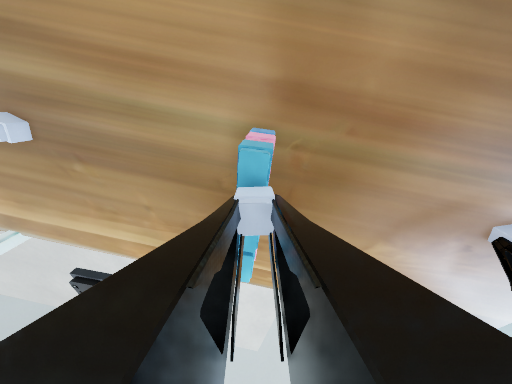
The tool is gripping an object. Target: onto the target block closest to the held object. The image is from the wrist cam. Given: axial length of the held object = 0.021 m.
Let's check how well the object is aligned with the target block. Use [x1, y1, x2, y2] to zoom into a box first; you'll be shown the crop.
[180, 100, 350, 270]
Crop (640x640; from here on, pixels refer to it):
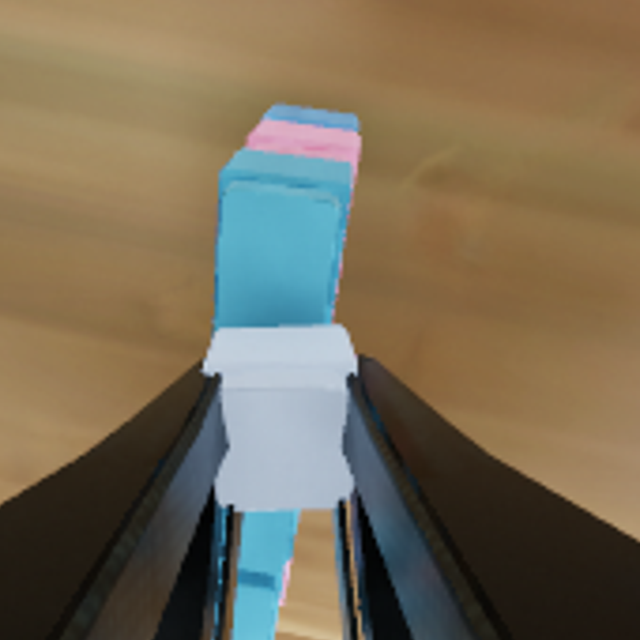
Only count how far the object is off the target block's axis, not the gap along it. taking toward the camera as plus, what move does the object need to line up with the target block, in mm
+9.7 mm
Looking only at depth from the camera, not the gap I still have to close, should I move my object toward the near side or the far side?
Toward the near side.
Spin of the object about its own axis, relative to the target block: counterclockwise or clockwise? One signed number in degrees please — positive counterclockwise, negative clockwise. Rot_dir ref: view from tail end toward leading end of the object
+8
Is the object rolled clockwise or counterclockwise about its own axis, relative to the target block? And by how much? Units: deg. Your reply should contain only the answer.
counterclockwise, 8 deg
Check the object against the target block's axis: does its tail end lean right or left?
right
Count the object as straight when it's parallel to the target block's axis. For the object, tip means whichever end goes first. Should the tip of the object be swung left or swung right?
It should be swung right.
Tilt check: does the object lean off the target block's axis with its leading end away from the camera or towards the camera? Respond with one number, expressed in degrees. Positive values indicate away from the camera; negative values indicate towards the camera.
+12
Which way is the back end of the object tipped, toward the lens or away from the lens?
Toward the lens
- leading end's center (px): (282, 386)
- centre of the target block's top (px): (269, 312)
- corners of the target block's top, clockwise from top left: (219, 185), (342, 201), (310, 416), (210, 401)
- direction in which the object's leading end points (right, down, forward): [-0.01, -0.33, 0.94]
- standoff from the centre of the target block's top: 5.0 mm
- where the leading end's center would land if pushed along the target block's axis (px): (285, 370)
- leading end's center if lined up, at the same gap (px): (264, 326)
